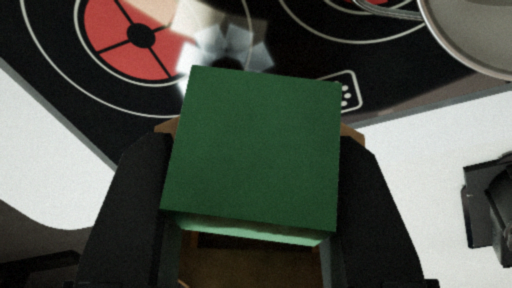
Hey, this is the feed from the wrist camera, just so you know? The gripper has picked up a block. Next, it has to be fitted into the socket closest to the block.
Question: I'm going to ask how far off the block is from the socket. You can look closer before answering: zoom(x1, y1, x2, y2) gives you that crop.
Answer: zoom(130, 60, 350, 280)
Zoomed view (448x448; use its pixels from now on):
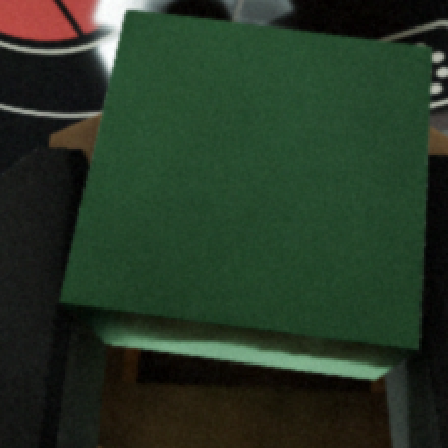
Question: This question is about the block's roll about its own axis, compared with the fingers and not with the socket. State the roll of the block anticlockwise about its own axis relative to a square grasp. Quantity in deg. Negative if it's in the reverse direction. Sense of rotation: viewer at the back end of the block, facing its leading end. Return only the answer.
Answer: -7.6
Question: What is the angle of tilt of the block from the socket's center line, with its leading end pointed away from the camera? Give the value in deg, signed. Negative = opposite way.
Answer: 0.0
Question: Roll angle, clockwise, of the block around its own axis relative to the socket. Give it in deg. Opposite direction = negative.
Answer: 4.8
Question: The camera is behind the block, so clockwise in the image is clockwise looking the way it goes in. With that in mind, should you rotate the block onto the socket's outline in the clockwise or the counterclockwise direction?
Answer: Rotate it in the counterclockwise direction.
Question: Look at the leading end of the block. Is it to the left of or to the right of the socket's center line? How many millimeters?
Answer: 0.9 mm left
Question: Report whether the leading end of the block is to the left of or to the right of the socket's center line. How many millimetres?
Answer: 0.9 mm left
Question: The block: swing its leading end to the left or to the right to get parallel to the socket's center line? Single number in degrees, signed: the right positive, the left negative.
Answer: 1.1
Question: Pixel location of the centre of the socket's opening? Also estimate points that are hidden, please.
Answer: (258,262)
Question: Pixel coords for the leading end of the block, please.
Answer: (254,232)
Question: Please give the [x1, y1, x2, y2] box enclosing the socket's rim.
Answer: [122, 147, 385, 392]
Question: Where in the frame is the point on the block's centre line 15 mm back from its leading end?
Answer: (257,197)
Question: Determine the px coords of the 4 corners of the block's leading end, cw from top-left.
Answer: (146,102), (392,133), (376,380), (97,343)
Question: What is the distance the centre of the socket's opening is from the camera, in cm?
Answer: 12.6 cm
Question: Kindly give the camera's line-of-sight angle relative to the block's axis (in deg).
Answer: 17.4
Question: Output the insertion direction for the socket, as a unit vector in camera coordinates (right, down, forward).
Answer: [-0.01, 0.38, 0.93]
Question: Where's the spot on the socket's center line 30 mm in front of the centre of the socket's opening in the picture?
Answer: (261,201)
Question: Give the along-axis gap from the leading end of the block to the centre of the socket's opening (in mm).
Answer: 16.2
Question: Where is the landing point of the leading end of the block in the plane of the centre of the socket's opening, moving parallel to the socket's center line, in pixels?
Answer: (253,262)
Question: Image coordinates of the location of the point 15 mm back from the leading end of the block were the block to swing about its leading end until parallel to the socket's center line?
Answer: (254,197)
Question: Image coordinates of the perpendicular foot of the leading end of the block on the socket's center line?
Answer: (260,233)
